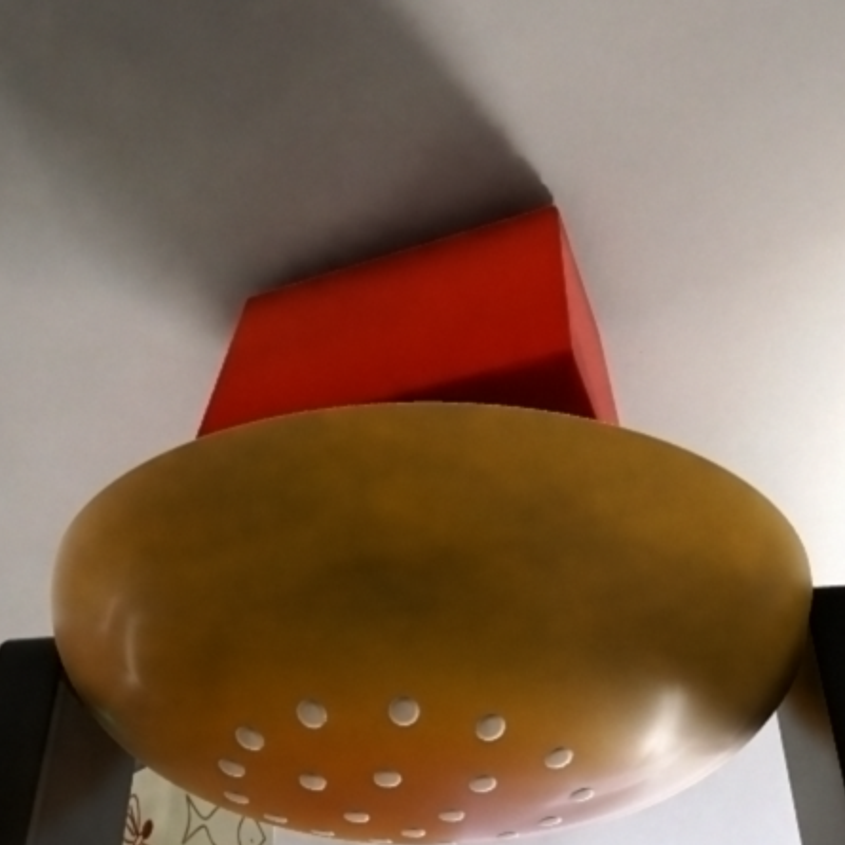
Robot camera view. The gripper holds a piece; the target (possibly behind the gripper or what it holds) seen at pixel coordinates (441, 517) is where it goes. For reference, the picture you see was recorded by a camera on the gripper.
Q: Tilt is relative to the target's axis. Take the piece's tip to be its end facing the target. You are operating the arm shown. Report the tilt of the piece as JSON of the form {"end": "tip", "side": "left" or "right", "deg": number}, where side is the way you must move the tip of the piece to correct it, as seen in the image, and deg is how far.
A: {"end": "tip", "side": "left", "deg": 3.3}

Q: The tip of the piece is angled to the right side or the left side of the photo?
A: It is angled to the right side.

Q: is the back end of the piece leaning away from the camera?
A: yes

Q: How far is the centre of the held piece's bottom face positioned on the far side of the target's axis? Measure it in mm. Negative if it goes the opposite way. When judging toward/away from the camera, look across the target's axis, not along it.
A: -1

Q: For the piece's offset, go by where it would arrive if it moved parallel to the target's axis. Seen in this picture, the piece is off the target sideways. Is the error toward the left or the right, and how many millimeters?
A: Toward the left, 2 mm

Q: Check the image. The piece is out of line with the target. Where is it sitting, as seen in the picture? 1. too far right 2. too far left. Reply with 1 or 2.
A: 2
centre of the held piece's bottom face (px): (432, 620)
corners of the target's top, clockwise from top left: (183, 455), (575, 350), (654, 568), (348, 634)
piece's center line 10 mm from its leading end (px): (431, 713)
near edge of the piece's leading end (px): (414, 398)
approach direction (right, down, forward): [-0.05, -0.82, 0.58]
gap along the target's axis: 13 mm
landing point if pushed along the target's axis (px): (426, 515)
